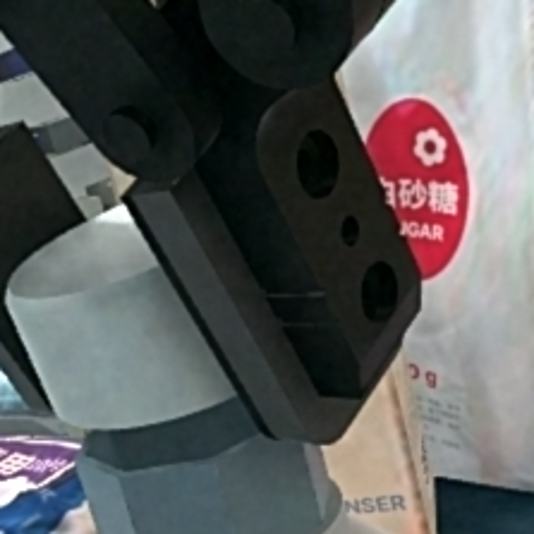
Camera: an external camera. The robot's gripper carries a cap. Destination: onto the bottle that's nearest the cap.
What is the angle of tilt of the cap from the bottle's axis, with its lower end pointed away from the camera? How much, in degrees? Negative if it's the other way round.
5
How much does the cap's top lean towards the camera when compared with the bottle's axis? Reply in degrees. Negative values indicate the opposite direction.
5
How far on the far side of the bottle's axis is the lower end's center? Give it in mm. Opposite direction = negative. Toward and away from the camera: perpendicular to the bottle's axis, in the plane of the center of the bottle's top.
4
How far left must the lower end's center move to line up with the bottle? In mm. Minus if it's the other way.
2
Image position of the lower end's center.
[182, 355]
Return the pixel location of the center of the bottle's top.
[187, 421]
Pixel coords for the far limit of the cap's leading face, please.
[168, 312]
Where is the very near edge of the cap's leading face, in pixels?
[200, 410]
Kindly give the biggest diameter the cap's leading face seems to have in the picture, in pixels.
288 px
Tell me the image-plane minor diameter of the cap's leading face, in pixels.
103 px
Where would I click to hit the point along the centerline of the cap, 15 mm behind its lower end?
[142, 250]
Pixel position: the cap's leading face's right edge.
[320, 304]
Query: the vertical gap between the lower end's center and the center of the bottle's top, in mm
7 mm
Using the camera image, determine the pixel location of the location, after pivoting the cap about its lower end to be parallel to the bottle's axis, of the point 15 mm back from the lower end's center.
[150, 245]
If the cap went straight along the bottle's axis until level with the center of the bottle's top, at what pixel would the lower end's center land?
[197, 407]
